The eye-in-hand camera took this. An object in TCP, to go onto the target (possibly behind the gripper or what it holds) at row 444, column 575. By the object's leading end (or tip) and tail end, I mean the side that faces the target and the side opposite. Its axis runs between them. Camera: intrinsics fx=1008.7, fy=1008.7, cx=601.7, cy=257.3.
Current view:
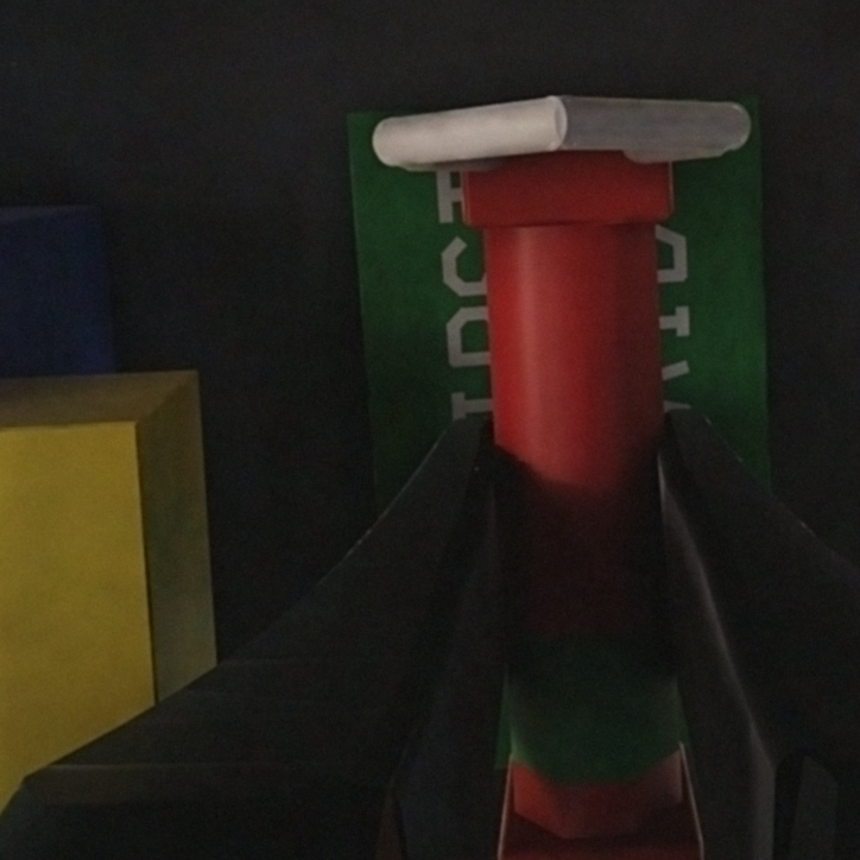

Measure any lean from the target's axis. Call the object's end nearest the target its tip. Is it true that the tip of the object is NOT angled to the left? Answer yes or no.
yes
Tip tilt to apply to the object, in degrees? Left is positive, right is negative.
+4°
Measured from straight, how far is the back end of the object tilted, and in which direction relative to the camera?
6°, toward the camera
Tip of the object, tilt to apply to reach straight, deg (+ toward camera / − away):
6°
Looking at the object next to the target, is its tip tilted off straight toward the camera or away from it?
Its tip is tilted off away from the camera.
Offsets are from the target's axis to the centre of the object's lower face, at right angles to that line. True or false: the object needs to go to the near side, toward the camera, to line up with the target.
False
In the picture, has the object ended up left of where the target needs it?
Yes
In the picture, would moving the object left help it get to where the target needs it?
No
